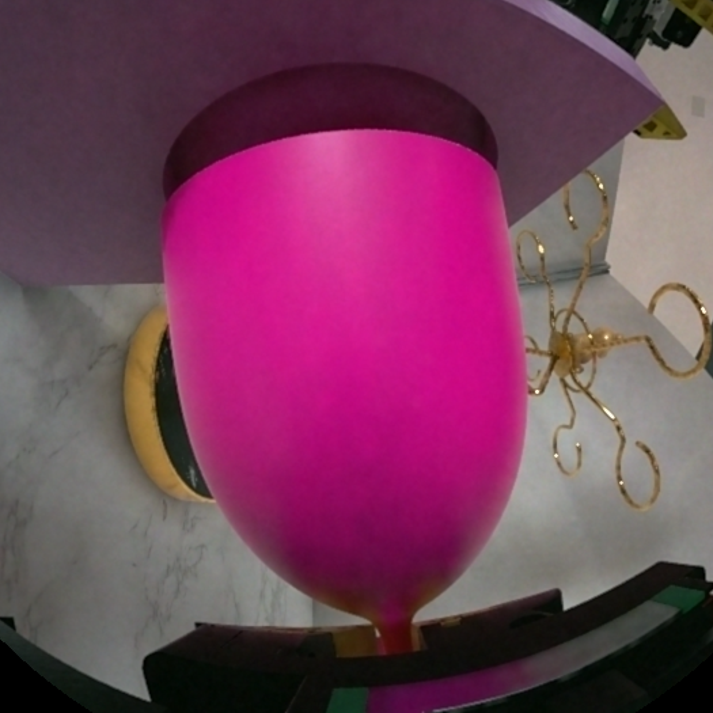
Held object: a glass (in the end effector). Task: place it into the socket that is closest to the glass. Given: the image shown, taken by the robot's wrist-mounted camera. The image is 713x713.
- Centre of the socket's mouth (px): (333, 200)
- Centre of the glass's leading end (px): (332, 223)
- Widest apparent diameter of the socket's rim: 336 px
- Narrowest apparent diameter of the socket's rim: 198 px
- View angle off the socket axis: 58.1°
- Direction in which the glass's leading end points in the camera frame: [-0.14, -0.98, 0.17]
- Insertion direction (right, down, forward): [-0.13, -0.94, 0.32]
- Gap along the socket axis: 7 mm
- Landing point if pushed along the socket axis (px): (330, 201)
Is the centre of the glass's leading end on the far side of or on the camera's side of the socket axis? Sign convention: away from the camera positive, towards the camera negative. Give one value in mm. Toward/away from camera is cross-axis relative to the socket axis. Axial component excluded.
1
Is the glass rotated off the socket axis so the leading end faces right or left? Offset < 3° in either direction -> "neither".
neither
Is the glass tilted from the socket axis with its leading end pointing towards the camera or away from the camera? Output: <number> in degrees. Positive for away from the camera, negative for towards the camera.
-8.9
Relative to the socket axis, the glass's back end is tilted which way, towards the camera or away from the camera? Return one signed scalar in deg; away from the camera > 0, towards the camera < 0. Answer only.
8.9
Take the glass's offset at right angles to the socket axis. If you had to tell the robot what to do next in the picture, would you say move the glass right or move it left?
I'd say move it right.
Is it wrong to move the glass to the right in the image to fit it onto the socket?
No
